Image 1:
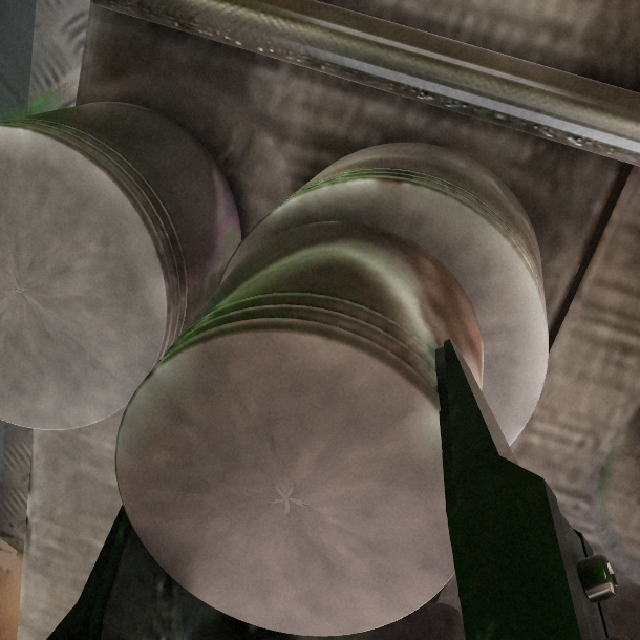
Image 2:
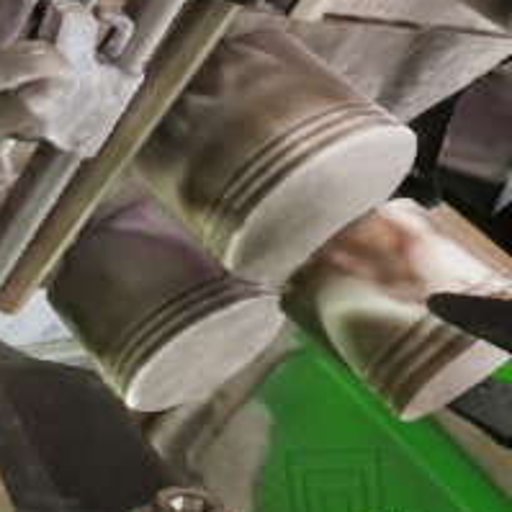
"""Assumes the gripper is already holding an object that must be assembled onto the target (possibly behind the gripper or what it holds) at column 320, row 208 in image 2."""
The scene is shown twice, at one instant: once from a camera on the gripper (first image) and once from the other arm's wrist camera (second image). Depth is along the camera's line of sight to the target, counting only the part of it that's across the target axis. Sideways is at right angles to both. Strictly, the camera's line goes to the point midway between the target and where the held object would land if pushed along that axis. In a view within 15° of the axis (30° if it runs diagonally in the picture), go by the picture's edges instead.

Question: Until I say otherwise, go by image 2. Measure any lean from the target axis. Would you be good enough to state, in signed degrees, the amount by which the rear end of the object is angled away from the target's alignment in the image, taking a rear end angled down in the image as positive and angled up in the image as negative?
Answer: -3.6°
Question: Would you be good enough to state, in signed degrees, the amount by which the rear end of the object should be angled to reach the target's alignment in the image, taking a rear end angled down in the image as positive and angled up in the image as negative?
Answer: +3.6°
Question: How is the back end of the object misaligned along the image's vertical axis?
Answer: Tilted up
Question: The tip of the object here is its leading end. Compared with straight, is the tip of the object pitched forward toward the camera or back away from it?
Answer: The tip is pitched forward toward the camera.
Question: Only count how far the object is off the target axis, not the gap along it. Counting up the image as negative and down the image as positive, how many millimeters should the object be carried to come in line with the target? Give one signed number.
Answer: -6 mm
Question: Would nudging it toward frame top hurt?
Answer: No
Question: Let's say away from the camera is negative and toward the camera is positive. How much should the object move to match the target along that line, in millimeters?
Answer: -3 mm
